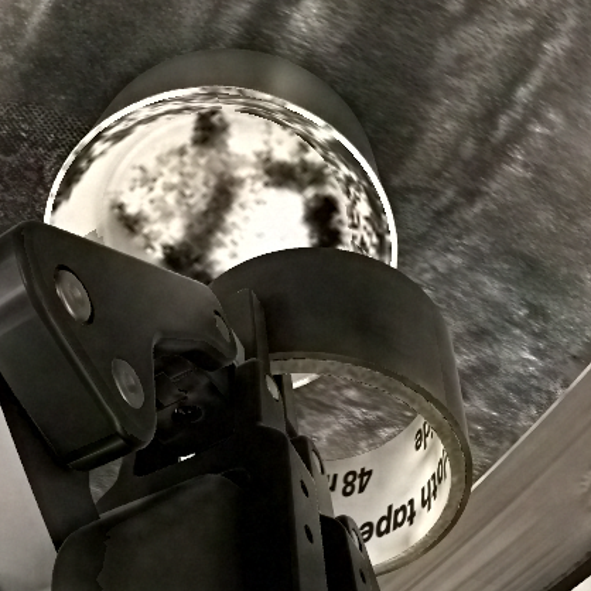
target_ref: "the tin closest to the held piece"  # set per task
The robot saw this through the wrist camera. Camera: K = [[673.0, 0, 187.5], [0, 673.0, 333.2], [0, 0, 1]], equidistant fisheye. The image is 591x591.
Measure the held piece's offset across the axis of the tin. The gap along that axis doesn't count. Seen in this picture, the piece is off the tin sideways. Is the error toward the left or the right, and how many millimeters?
Toward the right, 33.1 mm
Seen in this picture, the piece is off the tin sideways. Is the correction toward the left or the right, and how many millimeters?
Toward the left, 33.1 mm
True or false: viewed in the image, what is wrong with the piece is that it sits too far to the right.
True
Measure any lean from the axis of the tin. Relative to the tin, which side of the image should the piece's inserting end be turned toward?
Left
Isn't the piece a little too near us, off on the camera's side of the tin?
No
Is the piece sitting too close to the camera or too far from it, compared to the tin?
Too far
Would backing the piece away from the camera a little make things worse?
Yes
